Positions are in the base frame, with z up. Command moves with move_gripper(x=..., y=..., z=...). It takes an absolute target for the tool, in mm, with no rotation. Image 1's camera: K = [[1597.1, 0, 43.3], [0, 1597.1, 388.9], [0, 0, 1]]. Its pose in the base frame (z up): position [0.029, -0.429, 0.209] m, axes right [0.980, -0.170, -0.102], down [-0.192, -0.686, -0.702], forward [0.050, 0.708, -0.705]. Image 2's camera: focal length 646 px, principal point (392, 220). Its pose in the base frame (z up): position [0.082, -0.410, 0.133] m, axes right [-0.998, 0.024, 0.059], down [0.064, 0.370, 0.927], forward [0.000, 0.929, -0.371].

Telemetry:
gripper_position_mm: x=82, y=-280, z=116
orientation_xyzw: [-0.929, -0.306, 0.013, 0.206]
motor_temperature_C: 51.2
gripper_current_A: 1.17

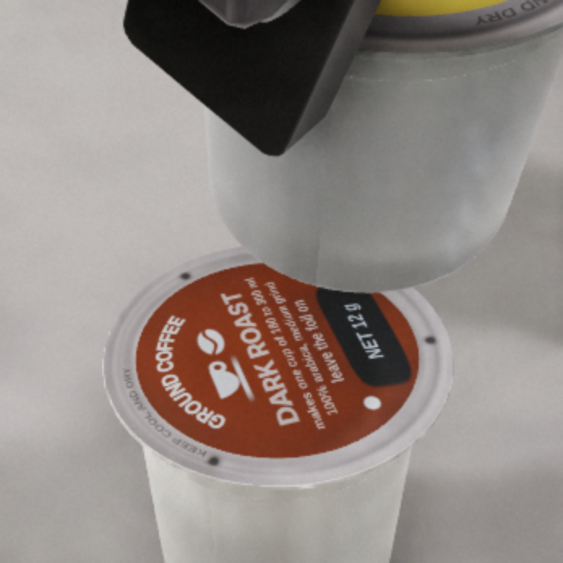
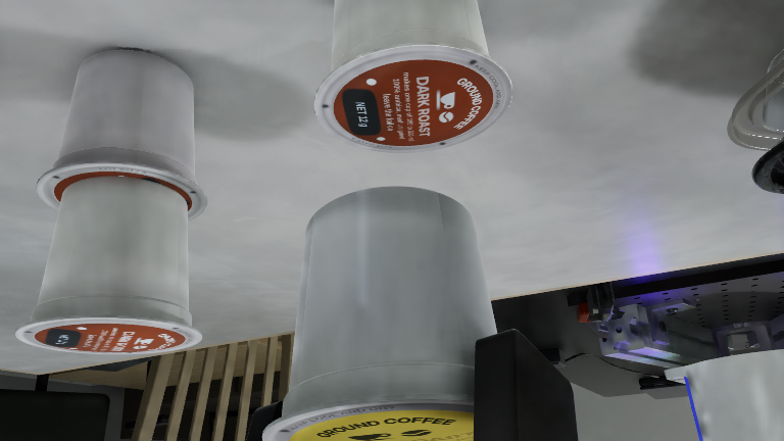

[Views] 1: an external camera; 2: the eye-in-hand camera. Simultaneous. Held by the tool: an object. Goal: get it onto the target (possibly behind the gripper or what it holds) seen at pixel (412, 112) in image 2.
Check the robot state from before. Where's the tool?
x=82, y=-280, z=116
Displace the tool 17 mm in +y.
move_gripper(x=82, y=-263, z=116)
